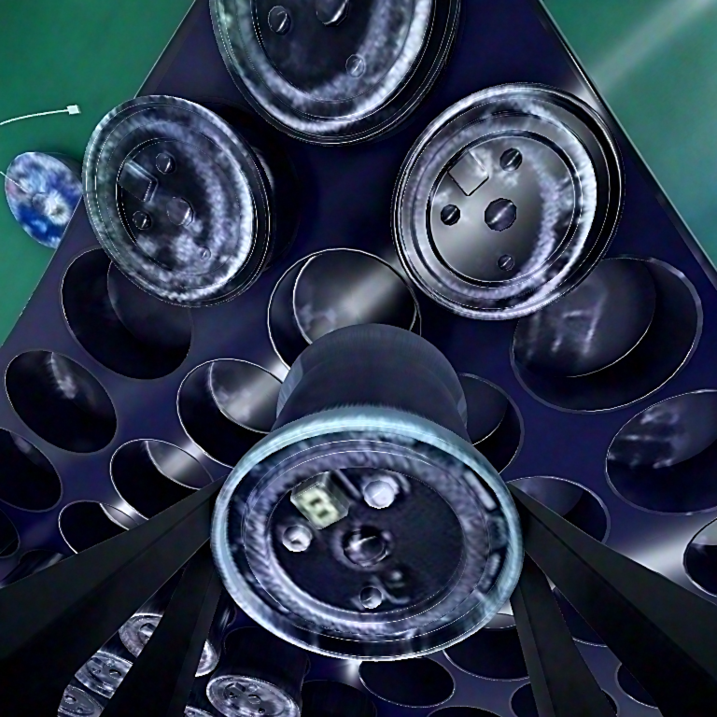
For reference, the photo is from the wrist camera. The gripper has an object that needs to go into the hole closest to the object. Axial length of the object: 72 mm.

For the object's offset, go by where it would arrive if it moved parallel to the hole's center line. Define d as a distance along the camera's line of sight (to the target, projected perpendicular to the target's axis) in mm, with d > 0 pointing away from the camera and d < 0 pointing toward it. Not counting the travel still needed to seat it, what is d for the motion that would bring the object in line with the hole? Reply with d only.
-9.3

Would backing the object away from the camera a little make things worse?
Yes

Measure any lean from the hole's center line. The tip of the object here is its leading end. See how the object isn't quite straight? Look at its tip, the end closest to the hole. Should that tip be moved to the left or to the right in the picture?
Right

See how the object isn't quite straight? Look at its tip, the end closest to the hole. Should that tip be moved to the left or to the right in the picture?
Right

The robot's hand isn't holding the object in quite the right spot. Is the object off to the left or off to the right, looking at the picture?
It's off to the right.

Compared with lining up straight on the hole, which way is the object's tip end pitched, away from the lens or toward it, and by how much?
Away from the lens, 5.8°
